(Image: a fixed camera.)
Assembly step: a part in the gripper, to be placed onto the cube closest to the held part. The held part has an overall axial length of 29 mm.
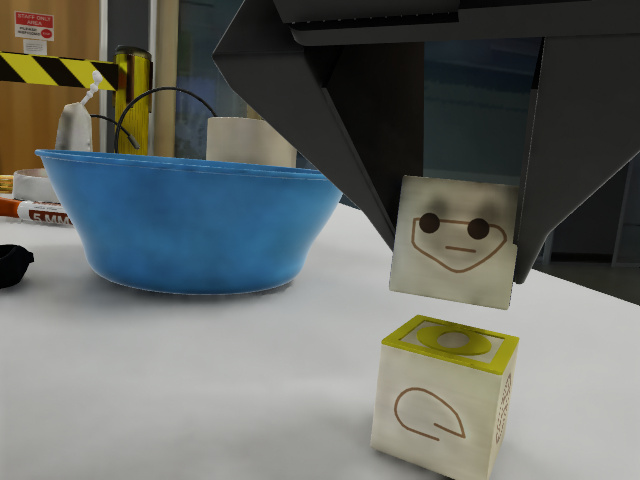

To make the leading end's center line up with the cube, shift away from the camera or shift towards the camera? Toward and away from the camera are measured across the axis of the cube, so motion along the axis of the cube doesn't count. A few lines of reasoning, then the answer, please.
Leading end at (450, 291), cube at (453, 338)
Gap along the axis ≈ 10.9 mm
Pushed straight on, it lands at (445, 330)
Its miss has a component of 7.2 px away from the camera
Scale that way ≈ 1.15 px/mm
Offset = 7.2 / 1.15 = 6.3 mm
=> Towards
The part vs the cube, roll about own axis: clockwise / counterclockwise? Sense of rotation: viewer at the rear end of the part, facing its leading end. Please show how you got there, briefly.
Across its leading end, its midline runs from (397, 283) to (507, 300)
Matched to the cube, that would run from (400, 282) to (506, 302)
So it's rolled about 10° counterclockwise
=> Counterclockwise
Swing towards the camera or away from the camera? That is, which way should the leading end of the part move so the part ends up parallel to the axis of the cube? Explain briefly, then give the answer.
If it were straight, the part would be seen about 77° from end-on
It's seen about 81° from end-on
Its rear end leans 81 - 77 = 4° away from the camera, so its leading end points towards the camera
=> Away
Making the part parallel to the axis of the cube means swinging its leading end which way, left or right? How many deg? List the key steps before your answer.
Leading end at (450, 291)
20 mm back along its center line: (460, 218)
If it were straight, that would be at (459, 218)
The difference has a component of 0.5 px right
At about 3.9 px/mm, that's 0.5 / 3.9 = 0.1 mm
Its rear end leans asin(0.1 / 20) = 0° that way
=> 0°
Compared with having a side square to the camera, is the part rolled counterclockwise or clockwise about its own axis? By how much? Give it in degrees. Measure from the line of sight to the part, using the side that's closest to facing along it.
3° clockwise
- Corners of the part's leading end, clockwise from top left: (387, 290), (406, 276), (505, 292), (509, 311)
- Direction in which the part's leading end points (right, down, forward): [-0.11, 0.99, 0.09]
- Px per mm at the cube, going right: 4.0
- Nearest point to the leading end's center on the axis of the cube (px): (458, 298)
